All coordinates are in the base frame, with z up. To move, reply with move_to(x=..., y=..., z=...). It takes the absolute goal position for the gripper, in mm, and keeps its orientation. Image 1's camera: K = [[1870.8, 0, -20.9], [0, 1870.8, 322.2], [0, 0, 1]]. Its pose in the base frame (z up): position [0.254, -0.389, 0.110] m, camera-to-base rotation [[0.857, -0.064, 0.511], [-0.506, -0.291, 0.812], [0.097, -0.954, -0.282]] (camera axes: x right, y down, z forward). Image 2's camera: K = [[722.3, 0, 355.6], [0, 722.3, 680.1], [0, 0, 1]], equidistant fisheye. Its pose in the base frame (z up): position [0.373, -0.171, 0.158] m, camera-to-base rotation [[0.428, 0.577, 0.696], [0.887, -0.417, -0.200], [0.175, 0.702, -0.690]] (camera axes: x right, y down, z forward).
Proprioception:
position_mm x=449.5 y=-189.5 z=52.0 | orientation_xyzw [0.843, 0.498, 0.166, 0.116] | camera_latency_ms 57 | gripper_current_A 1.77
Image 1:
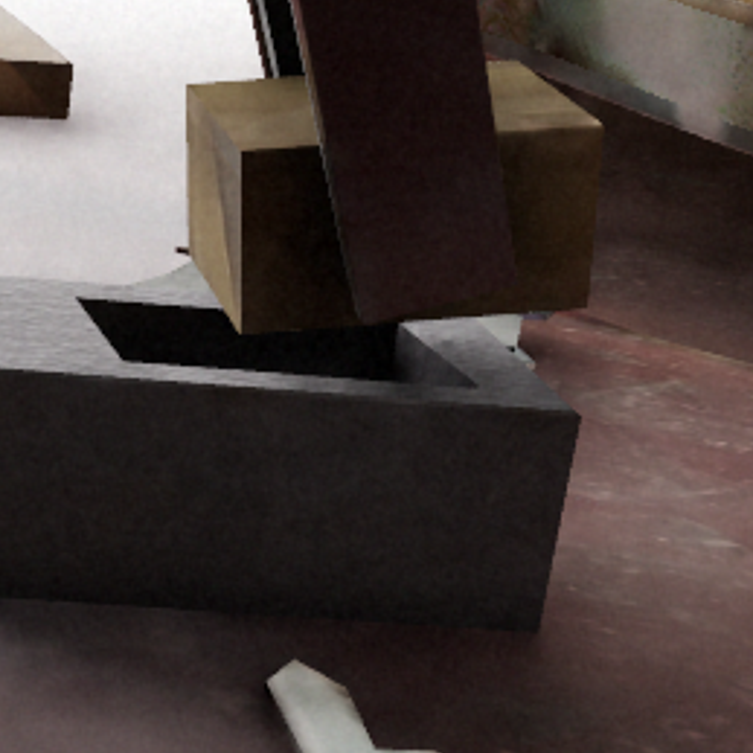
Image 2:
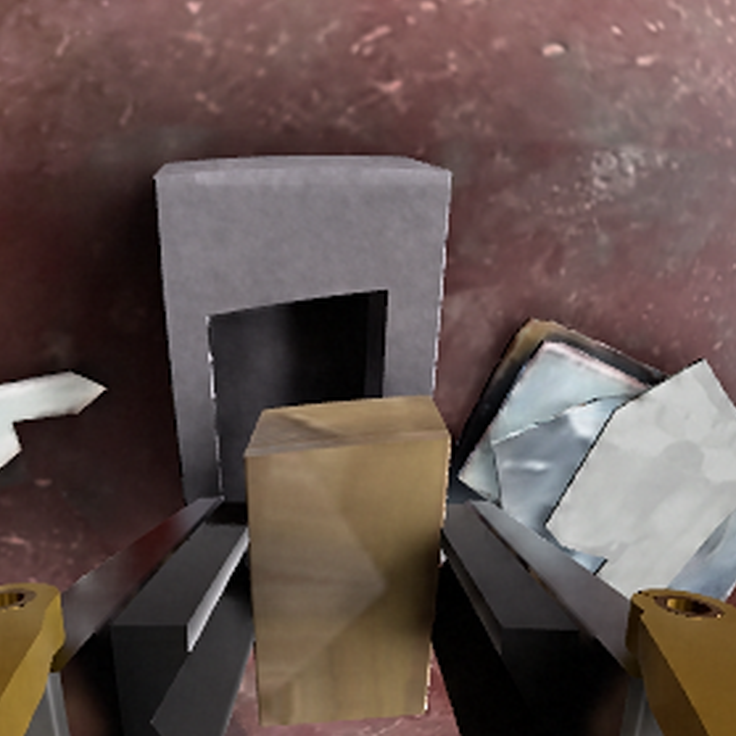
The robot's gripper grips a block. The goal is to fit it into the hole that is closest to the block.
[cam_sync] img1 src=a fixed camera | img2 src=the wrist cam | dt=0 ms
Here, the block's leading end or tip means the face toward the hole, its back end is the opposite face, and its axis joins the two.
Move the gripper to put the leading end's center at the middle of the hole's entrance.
move_to(x=431.0, y=-188.2, z=43.3)

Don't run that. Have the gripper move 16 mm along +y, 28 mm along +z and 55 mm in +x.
move_to(x=504.5, y=-173.5, z=80.0)
